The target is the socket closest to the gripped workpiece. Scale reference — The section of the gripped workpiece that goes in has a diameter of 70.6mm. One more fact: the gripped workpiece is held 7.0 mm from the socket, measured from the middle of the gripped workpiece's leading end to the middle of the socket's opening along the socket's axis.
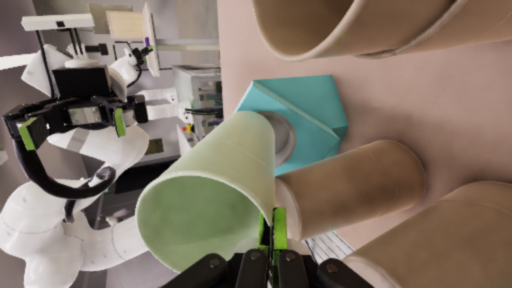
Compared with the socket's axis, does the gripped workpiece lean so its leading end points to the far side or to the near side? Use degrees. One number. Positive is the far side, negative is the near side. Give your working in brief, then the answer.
Leading end at (247, 136)
50 mm back along its center line: (239, 154)
If it were straight, that would be at (246, 154)
The difference has a component of 0.9 px to the far side
At about 0.87 px/mm, that's 0.9 / 0.87 = 1.0 mm
Its tail end leans asin(1.0 / 50) = 1° that way, so its leading end points to the near side
Answer: -1
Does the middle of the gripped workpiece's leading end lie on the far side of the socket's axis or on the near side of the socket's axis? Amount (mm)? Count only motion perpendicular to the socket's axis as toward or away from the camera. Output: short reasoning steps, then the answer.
Leading end at (247, 136), socket at (264, 142)
Gap along the axis ≈ 7.0 mm
Pushed straight in, it lands at (247, 134)
Its miss has a component of 7.6 px to the near side
Scale that way ≈ 0.74 px/mm
Offset = 7.6 / 0.74 = 10.3 mm
Answer: 10.3 mm to the near side
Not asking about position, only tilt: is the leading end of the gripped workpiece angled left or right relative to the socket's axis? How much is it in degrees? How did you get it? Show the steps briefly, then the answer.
Leading end at (247, 136)
50 mm back along its center line: (239, 154)
If it were straight, that would be at (246, 154)
The difference has a component of 6.9 px left
At about 0.97 px/mm, that's 6.9 / 0.97 = 7.1 mm
Its tail end leans asin(7.1 / 50) = 8° that way, so its leading end points right
Answer: 8° right
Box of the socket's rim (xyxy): [235, 114, 292, 167]
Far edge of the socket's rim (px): (264, 167)
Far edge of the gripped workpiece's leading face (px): (248, 160)
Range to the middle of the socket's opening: 30.3 cm
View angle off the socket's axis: 23°
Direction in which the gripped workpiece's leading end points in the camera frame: [0.14, -0.41, 0.90]
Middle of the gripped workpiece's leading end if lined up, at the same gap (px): (264, 144)
